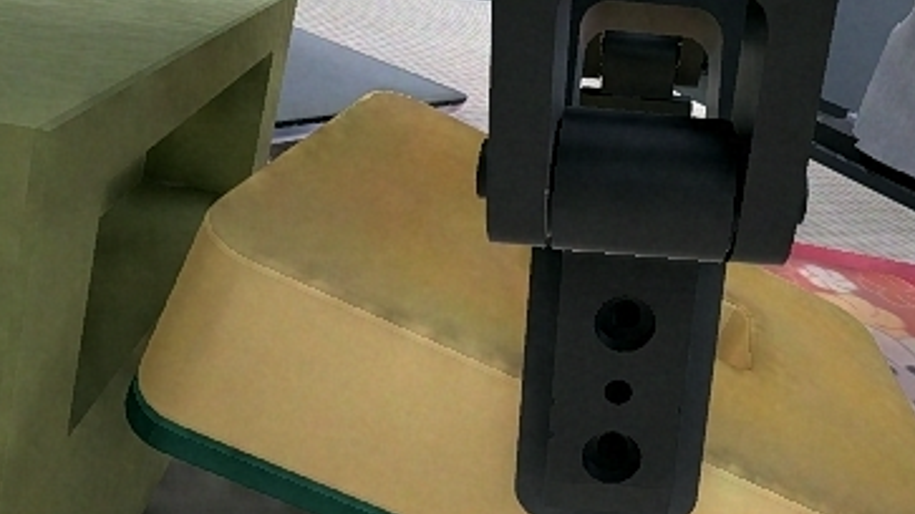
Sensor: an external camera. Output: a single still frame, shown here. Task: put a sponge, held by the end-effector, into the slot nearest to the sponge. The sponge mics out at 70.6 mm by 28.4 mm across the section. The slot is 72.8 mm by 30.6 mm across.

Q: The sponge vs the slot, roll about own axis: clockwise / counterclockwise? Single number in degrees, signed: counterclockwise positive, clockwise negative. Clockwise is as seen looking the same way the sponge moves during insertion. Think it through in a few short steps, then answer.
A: Across its leading end, its midline runs from (239, 282) to (308, 130)
Matched to the slot, that would run from (236, 284) to (310, 129)
So it's rolled about 3° counterclockwise
Final answer: 3
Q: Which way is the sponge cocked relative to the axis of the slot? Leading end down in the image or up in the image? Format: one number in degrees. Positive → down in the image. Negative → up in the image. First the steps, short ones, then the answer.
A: Leading end at (273, 207)
50 mm back along its center line: (560, 338)
If it were straight, that would be at (582, 252)
The difference has a component of 86.9 px down in the image
At about 6.17 px/mm, that's 86.9 / 6.17 = 14.1 mm
Its back end leans asin(14.1 / 50) = 16° that way, so its leading end points up in the image
Final answer: -16
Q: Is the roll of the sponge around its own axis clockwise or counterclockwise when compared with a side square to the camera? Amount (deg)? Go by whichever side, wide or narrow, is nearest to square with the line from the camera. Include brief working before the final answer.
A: Across its leading end, its midline runs from (239, 282) to (308, 130)
Square to the camera, that would run from (220, 294) to (322, 128)
So it's rolled about 30° counterclockwise
Final answer: 30° counterclockwise
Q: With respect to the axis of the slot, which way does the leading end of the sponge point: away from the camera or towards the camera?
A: Away
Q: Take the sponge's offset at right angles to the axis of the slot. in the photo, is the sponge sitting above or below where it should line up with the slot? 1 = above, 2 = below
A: 2
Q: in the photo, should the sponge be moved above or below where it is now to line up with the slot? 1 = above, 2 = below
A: 1
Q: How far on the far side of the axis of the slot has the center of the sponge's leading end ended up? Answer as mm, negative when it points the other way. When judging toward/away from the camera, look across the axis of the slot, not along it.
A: 0.9
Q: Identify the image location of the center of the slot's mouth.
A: (198, 192)
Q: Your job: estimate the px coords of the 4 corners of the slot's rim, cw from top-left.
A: (104, 184), (274, 49), (247, 196), (66, 440)
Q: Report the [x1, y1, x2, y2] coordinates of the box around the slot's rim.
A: [66, 49, 274, 440]
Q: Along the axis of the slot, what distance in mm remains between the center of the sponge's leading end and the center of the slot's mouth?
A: 10.7 mm
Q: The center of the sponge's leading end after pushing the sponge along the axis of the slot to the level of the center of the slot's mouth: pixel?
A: (198, 197)
